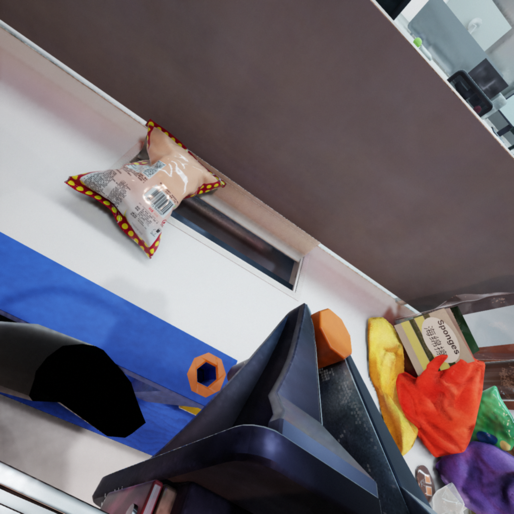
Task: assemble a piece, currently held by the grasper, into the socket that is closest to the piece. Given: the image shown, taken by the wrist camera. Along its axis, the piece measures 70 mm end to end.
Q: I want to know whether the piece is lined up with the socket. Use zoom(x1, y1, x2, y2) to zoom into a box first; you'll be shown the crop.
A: zoom(170, 310, 270, 410)
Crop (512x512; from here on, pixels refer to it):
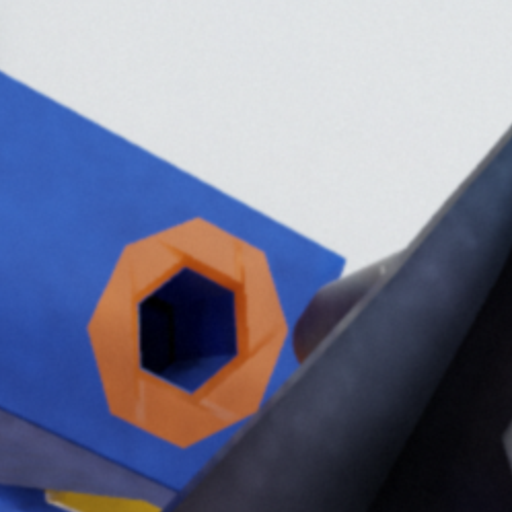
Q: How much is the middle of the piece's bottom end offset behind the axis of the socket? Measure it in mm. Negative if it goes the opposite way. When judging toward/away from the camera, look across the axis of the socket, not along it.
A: 8.6
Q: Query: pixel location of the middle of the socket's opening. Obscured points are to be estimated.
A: (191, 328)
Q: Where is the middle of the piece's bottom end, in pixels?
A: (315, 344)
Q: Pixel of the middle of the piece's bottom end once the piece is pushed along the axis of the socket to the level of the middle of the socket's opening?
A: (263, 350)
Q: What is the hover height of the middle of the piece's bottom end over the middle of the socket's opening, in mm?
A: 13.9 mm
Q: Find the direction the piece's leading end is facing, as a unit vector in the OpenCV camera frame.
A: [-0.66, 0.51, 0.55]
